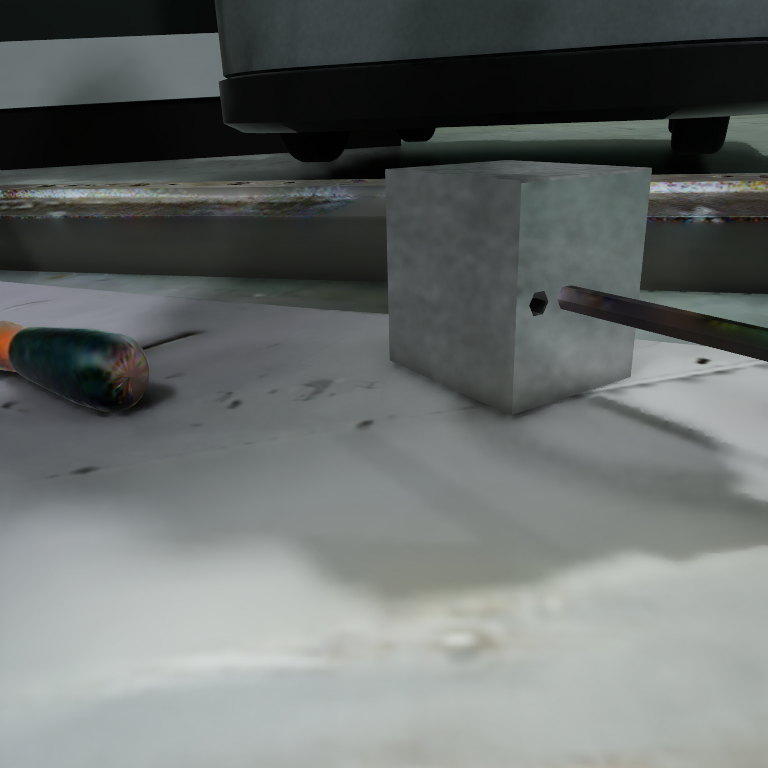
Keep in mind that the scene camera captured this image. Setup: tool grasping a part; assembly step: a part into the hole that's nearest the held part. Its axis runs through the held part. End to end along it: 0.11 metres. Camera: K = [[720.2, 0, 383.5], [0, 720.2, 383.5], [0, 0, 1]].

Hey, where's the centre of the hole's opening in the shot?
(538, 303)
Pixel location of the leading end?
(565, 296)
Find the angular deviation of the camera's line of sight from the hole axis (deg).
47 degrees
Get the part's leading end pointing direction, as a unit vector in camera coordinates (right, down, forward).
[-0.56, -0.27, 0.78]
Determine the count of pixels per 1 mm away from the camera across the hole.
3.0
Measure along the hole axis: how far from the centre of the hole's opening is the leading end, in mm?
8.3 mm
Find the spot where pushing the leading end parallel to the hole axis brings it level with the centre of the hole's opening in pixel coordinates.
(537, 290)
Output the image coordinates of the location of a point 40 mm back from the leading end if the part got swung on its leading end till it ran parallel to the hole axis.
(738, 339)
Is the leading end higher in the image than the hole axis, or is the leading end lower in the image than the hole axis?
higher
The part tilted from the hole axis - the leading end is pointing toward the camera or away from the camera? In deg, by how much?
0 degrees
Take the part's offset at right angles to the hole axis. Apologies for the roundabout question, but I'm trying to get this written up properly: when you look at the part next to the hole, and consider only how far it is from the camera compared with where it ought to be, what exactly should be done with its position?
Move it farther from the camera
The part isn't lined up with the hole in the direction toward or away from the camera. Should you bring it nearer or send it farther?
Farther
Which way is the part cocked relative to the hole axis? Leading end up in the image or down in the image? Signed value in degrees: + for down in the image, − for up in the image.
0
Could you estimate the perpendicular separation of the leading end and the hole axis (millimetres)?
3.3 mm
